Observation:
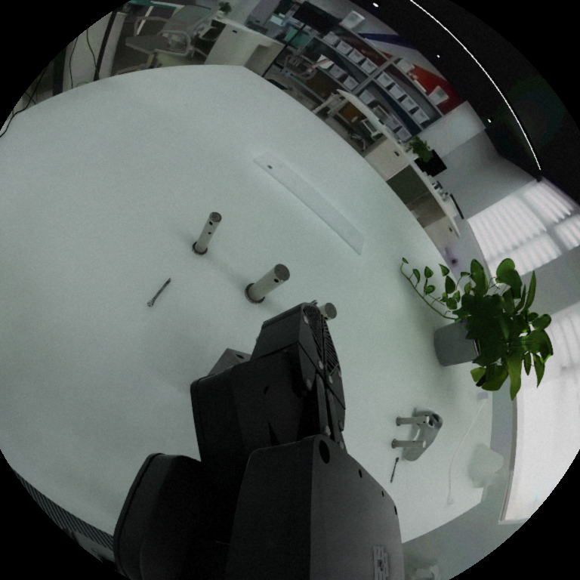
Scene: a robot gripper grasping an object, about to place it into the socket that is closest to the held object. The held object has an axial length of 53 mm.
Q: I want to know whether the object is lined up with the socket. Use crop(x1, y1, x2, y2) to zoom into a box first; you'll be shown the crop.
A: crop(190, 290, 290, 390)
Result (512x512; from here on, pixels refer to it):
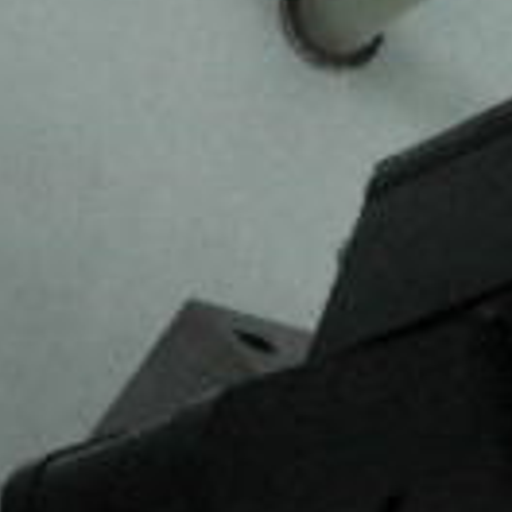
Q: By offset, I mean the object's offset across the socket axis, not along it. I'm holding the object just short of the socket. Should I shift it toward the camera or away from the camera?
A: I should shift it away from the camera.
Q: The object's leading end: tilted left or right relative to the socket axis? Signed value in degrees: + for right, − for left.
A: -20
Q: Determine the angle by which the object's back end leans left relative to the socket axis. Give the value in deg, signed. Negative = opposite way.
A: -20
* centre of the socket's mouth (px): [255, 342]
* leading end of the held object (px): [339, 269]
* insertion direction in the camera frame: [-0.59, 0.80, -0.10]
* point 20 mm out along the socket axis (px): [334, 236]
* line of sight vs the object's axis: 80 deg
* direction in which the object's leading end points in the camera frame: [-0.83, 0.55, -0.07]
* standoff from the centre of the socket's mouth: 17 mm
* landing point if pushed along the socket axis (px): [269, 363]
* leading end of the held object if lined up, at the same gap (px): [324, 250]
